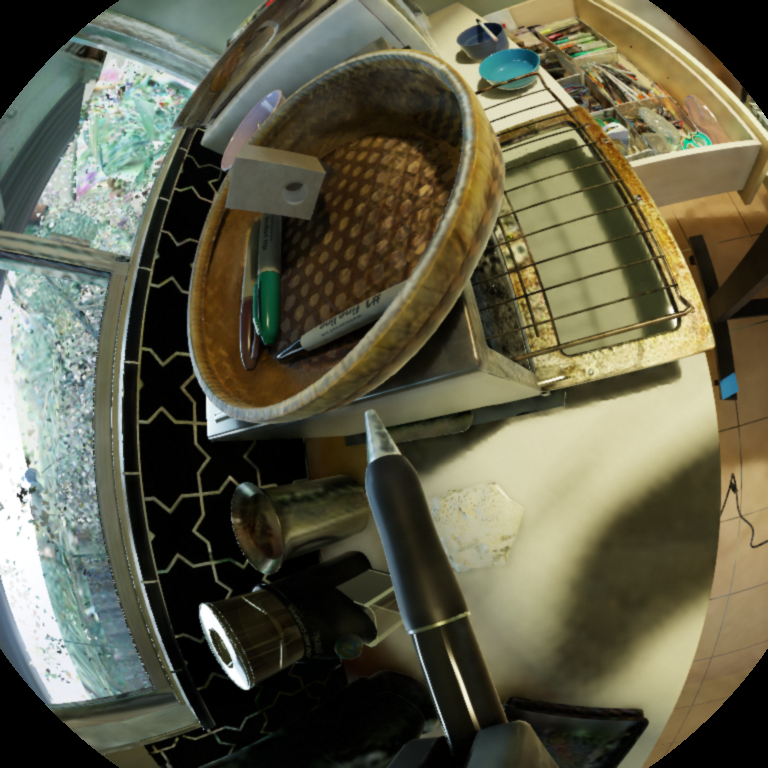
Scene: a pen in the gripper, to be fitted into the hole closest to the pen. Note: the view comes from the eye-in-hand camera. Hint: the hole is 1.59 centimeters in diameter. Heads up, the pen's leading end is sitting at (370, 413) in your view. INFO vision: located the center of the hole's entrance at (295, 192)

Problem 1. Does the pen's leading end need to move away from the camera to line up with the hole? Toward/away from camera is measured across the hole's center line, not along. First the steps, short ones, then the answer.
Leading end at (370, 413), hole at (295, 192)
Gap along the axis ≈ 158.3 mm
Pushed straight in, it lands at (307, 198)
Its miss has a component of 8.3 px away from the camera
Scale that way ≈ 1.48 px/mm
Offset = 8.3 / 1.48 = 5.6 mm
So: no

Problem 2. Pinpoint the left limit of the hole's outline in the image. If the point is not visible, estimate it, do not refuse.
(282, 196)

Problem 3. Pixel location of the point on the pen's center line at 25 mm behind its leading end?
(400, 509)

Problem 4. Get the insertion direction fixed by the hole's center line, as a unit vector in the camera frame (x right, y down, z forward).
[-0.27, -0.76, 0.59]

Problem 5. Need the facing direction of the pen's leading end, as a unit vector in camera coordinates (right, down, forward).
[-0.26, -0.69, 0.68]

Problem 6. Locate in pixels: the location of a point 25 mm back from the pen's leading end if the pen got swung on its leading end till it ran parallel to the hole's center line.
(402, 513)

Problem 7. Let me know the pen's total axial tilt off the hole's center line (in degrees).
6
